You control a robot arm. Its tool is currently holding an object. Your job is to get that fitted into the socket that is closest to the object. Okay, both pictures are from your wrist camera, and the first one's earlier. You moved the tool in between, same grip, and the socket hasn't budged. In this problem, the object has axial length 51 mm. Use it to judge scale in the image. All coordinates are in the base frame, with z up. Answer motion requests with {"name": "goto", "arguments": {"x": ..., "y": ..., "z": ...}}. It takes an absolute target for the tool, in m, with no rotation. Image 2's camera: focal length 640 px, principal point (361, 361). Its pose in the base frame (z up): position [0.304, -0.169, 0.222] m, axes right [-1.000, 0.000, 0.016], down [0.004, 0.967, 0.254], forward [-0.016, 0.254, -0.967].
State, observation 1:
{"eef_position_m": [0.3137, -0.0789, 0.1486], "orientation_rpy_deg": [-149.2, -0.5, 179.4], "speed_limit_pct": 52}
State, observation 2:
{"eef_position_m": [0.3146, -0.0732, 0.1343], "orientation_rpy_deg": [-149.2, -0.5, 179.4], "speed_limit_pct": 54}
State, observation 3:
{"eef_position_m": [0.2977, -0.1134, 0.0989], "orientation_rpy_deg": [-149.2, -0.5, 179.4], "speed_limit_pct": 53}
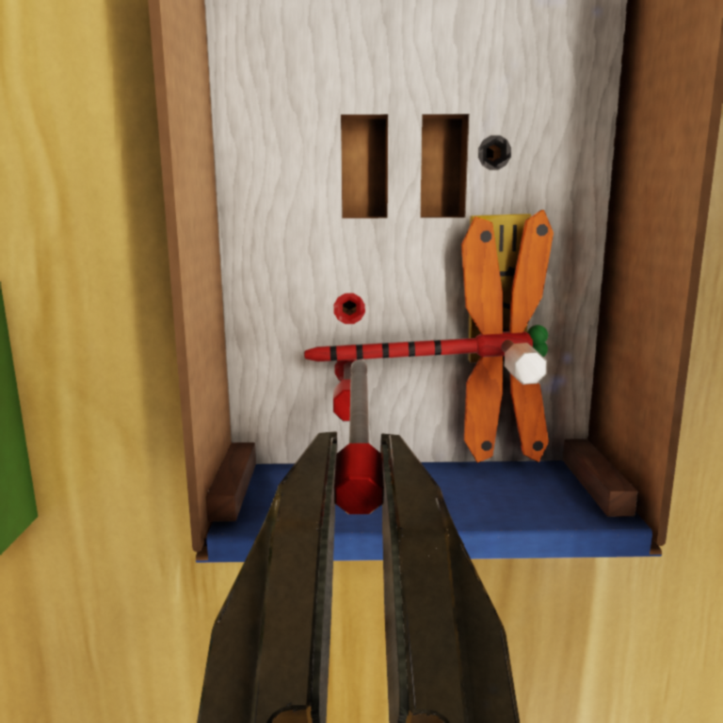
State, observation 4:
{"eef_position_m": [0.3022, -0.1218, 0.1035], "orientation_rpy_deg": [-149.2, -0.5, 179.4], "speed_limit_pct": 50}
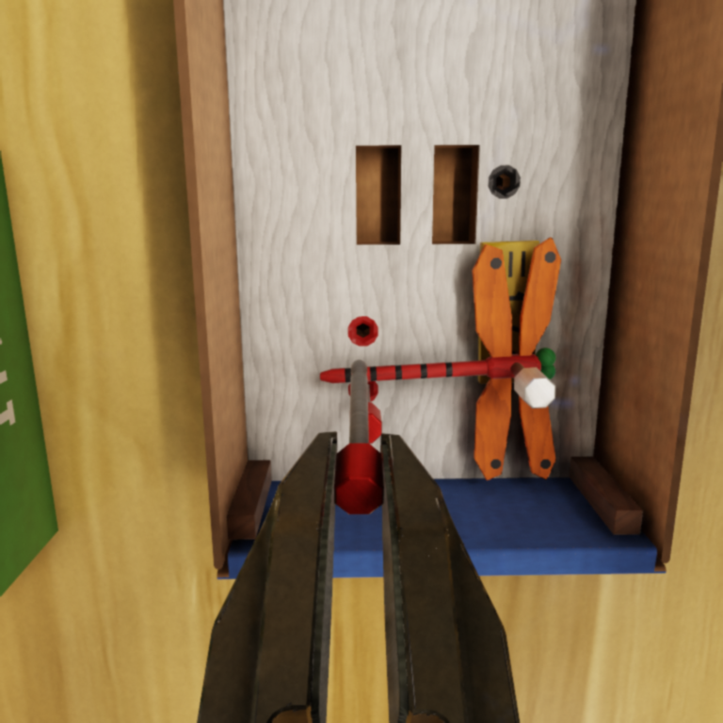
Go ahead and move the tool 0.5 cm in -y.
{"name": "goto", "arguments": {"x": 0.3022, "y": -0.1268, "z": 0.1035}}
